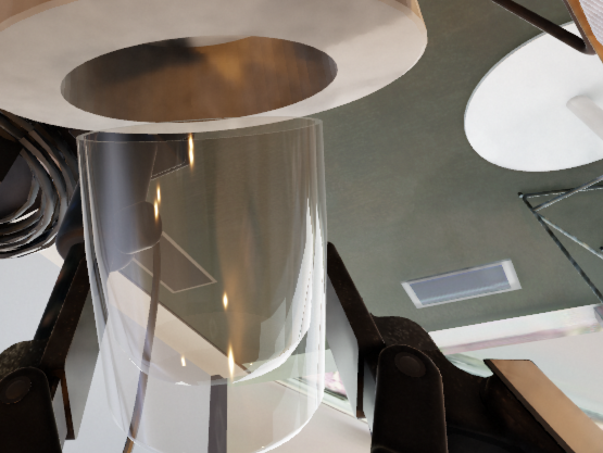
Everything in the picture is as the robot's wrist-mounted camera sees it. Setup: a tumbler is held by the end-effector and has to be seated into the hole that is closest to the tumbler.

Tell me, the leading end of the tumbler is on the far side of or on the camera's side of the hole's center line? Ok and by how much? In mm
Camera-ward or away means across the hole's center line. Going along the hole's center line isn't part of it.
far side, 13.4 mm
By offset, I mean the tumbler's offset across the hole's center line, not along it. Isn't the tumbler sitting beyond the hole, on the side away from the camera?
Yes
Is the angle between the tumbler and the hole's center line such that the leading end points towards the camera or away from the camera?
towards
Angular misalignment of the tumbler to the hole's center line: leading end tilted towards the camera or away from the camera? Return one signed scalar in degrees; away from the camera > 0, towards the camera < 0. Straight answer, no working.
-7
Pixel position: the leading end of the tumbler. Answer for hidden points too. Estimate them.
(200, 132)
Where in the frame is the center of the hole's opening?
(200, 92)
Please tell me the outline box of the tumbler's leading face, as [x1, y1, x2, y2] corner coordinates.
[76, 116, 321, 142]
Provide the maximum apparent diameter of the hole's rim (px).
278 px
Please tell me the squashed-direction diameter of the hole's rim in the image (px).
85 px
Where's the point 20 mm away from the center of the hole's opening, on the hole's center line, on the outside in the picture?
(205, 159)
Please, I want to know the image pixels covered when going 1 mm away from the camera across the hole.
1.0
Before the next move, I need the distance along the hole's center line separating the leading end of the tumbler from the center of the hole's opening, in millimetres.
9.5 mm
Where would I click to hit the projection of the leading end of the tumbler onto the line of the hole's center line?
(203, 123)
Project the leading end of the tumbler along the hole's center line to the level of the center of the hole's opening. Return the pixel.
(198, 104)
